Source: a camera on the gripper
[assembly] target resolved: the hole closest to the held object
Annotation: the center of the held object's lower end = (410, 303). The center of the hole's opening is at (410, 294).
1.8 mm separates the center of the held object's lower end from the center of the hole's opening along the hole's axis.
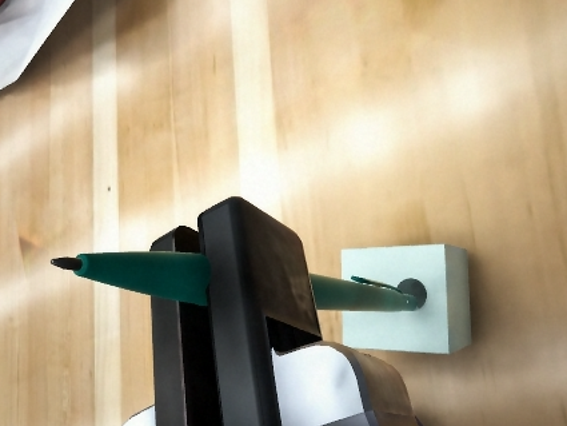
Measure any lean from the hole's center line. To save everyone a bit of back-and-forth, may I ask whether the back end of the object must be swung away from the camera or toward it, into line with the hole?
Away
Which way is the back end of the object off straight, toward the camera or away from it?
Toward the camera, by 4°.
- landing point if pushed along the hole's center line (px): (411, 302)
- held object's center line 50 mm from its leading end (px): (363, 297)
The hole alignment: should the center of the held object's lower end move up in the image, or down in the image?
up
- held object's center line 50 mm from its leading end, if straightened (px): (352, 309)
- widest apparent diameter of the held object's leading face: 16 px
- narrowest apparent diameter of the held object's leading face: 15 px
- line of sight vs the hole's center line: 19 deg
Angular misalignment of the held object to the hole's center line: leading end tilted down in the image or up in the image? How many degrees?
down, 4 deg
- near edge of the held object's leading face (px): (418, 302)
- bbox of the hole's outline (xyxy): [395, 278, 426, 311]
